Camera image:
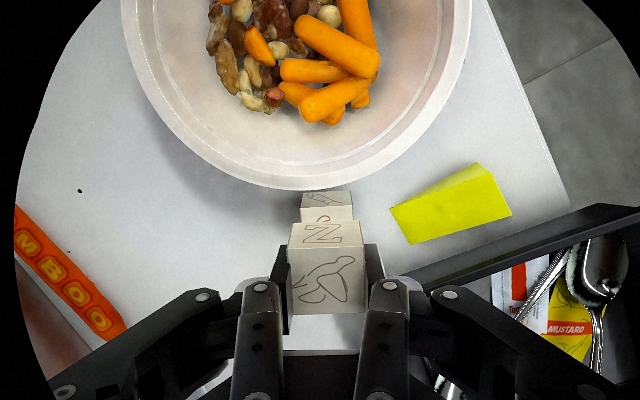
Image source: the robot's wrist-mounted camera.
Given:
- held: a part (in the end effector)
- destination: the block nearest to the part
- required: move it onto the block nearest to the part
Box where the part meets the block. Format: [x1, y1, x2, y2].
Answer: [220, 160, 420, 360]
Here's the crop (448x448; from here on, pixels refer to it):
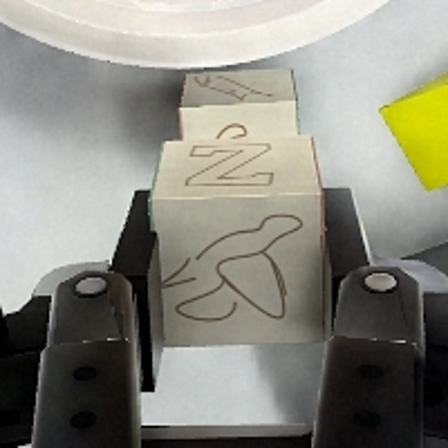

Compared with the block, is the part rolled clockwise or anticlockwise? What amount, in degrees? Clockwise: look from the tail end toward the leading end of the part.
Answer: 1° clockwise

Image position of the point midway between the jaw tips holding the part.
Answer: x=241, y=233

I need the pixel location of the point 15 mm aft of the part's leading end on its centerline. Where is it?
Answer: x=240, y=236

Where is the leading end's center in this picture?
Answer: x=240, y=204

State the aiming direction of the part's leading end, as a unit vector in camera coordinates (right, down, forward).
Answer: [0.02, -0.30, 0.95]

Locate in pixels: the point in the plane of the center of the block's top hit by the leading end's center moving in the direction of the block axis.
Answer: x=241, y=124

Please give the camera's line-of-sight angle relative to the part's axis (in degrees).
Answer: 24

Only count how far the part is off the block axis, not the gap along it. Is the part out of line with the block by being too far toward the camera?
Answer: Yes

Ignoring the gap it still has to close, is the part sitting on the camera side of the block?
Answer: Yes

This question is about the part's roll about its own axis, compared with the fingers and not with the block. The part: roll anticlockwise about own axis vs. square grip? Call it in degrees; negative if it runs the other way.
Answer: 1

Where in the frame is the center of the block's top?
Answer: x=241, y=158
